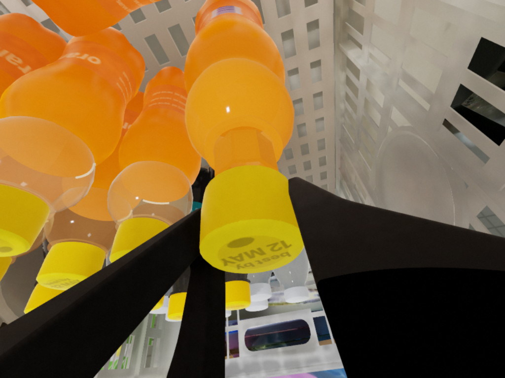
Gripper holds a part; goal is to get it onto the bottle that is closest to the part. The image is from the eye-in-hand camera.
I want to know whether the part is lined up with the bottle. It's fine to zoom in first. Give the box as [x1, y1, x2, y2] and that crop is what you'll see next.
[160, 80, 370, 290]
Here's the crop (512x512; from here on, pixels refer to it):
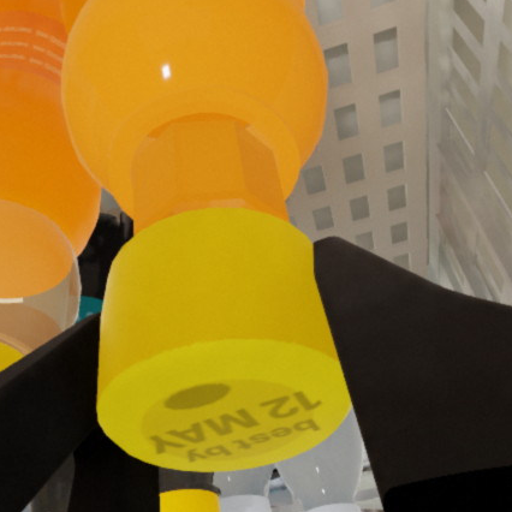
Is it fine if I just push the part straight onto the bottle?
Not yet. Swing the part's tail end 3.3 deg farther from the camera, pivoting on its leading end. Shift the part 2.6 mm farther from the camera. Then push it straight on.
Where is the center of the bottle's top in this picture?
(212, 247)
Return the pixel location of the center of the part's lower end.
(216, 287)
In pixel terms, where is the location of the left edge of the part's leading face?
(109, 298)
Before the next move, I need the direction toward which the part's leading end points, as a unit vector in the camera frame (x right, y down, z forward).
[-0.08, -0.73, 0.67]
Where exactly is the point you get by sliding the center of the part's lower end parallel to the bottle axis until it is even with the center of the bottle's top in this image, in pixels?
(210, 235)
